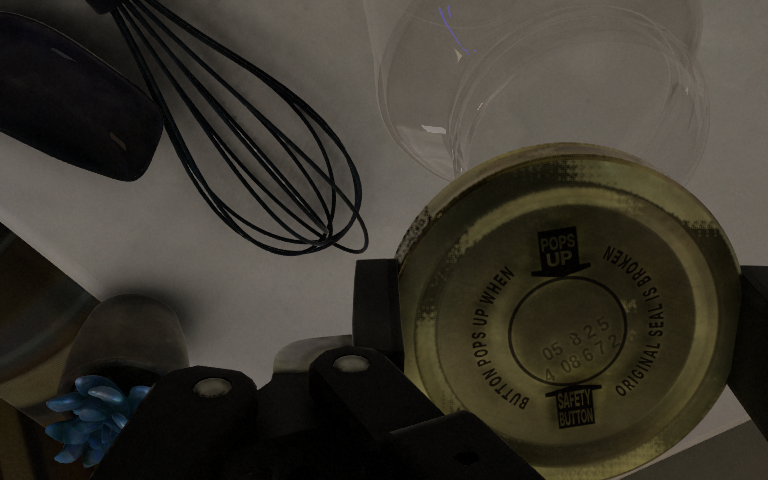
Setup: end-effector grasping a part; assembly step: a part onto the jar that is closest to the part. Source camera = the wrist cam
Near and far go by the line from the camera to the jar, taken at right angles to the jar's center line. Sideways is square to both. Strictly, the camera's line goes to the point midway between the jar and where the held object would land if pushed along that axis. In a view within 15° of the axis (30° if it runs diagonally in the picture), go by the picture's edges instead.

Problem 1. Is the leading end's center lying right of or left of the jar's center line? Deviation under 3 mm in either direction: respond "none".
Left
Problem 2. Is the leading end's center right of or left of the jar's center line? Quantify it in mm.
19.9 mm left
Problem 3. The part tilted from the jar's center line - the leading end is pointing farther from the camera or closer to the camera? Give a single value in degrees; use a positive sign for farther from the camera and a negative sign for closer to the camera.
22
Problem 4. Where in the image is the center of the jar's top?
(587, 153)
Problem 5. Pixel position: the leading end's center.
(554, 310)
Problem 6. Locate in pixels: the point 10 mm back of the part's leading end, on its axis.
(565, 331)
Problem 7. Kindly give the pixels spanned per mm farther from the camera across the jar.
3.3
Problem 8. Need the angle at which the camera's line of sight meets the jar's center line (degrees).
39
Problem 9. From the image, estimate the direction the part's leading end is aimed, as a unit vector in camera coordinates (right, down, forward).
[-0.03, -0.31, 0.95]
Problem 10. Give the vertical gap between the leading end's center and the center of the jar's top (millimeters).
46.6
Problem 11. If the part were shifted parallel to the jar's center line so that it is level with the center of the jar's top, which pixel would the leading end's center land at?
(498, 170)
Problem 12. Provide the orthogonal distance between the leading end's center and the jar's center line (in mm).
21.0
